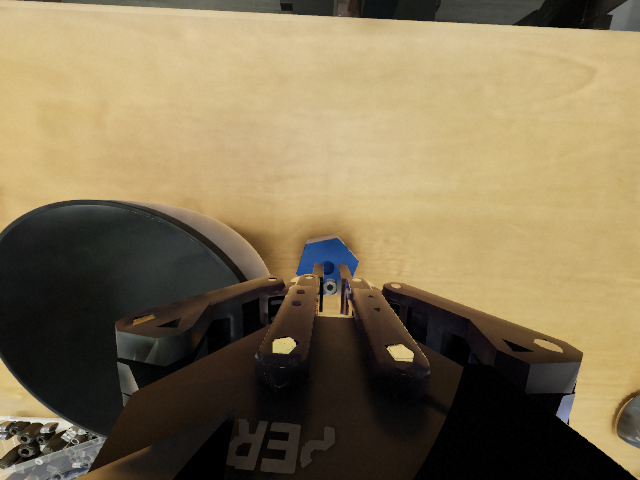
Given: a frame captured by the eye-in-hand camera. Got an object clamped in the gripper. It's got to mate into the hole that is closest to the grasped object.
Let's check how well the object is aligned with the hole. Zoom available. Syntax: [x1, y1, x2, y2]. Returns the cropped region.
[270, 220, 370, 320]
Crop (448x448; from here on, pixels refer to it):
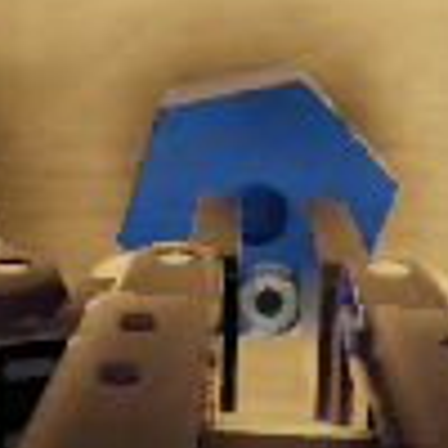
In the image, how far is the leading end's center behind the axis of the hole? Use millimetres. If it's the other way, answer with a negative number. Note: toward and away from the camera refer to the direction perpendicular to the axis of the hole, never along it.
+6.4
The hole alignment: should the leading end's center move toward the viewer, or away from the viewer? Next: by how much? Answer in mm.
toward, 6.4 mm
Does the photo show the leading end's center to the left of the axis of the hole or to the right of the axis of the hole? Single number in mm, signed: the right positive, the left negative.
+0.4
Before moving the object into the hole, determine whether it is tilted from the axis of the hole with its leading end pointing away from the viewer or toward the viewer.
away
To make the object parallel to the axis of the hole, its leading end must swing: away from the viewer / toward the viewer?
toward
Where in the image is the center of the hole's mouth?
(256, 214)
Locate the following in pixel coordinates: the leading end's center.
(268, 293)
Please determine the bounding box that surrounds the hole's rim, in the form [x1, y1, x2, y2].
[224, 183, 289, 245]
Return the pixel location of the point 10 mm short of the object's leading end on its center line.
(269, 303)
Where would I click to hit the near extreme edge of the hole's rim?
(252, 183)
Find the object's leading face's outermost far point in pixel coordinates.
(272, 325)
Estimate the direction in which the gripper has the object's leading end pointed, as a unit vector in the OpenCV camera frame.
[0.03, 0.07, 1.00]
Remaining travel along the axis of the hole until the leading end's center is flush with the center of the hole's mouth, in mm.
Can't tell exactly from this far: roughly 16 to 34 mm. A closer look would help.
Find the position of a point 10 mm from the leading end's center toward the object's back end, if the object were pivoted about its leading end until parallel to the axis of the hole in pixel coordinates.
(271, 318)
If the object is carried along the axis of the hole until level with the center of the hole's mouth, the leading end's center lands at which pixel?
(262, 244)
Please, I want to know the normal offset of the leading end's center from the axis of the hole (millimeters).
6.5 mm
